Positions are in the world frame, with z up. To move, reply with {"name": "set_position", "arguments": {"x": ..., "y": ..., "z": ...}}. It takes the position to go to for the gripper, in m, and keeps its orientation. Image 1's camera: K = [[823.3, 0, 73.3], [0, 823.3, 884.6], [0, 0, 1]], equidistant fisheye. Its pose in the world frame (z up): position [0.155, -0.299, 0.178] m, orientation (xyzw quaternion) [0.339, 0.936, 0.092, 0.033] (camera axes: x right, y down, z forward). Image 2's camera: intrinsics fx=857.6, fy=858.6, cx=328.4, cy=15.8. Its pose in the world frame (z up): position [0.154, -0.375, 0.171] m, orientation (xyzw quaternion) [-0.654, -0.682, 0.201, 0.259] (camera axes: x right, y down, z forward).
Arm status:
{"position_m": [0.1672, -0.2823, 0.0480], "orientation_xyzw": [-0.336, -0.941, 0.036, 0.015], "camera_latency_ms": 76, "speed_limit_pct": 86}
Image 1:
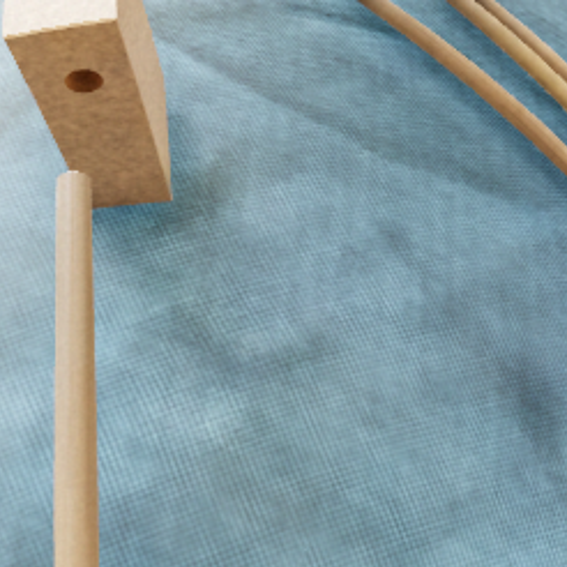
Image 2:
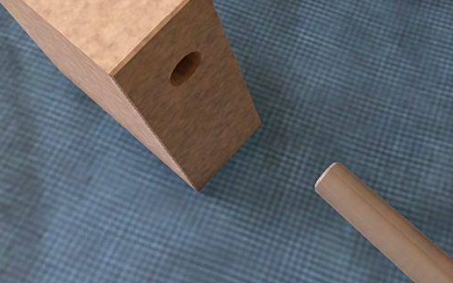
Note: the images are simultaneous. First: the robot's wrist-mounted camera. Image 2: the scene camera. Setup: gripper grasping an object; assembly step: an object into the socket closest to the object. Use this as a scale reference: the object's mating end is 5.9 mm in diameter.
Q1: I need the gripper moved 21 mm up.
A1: {"name": "set_position", "arguments": {"x": 0.1672, "y": -0.2823, "z": 0.0690}}

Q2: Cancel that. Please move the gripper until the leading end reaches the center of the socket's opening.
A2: {"name": "set_position", "arguments": {"x": 0.1471, "y": -0.3037, "z": 0.0419}}
